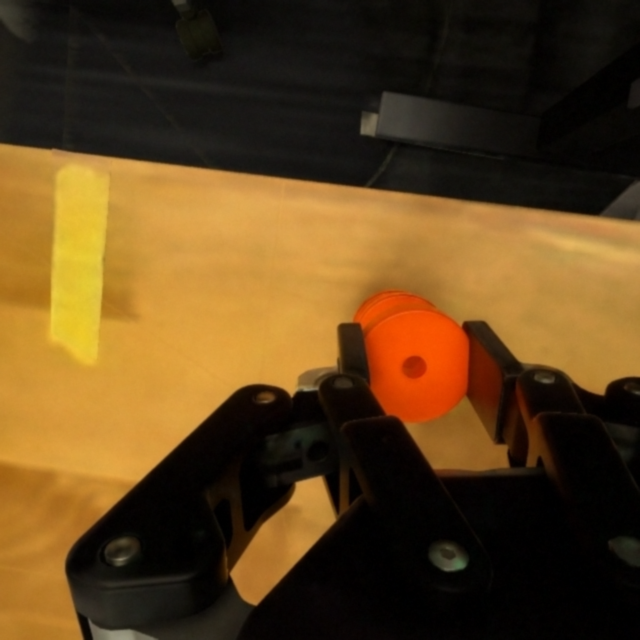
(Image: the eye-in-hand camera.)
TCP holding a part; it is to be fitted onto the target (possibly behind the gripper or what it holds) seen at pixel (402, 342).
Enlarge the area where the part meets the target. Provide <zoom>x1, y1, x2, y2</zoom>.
<zoom>300, 220, 530, 450</zoom>
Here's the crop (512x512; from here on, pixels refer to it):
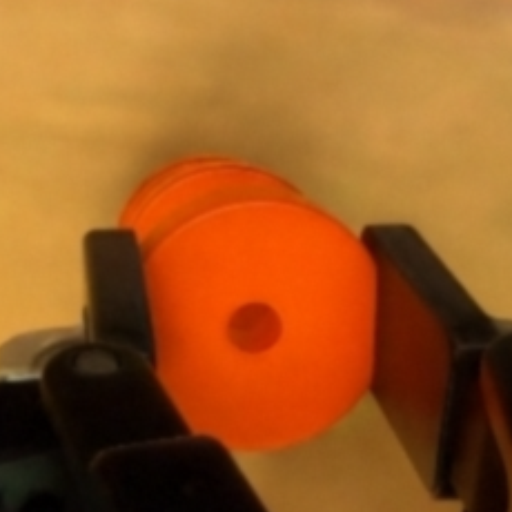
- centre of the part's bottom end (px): (244, 307)
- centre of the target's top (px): (228, 272)
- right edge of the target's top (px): (337, 273)
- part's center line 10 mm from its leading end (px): (256, 329)
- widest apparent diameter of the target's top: 217 px
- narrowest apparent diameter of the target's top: 208 px
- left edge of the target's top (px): (120, 270)
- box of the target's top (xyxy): [120, 165, 337, 376]
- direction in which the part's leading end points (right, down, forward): [0.00, -0.24, 0.97]
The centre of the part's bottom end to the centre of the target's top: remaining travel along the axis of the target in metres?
Unclear from nearly end-on: probably 0.0150 to 0.0370 m. A side view would help.
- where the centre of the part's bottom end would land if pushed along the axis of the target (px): (225, 269)
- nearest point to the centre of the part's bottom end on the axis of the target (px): (247, 309)
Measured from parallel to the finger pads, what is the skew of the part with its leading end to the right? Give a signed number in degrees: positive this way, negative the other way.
+1
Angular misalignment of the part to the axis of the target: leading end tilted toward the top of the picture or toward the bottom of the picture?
up
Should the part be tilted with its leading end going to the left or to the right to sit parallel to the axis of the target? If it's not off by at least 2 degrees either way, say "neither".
right
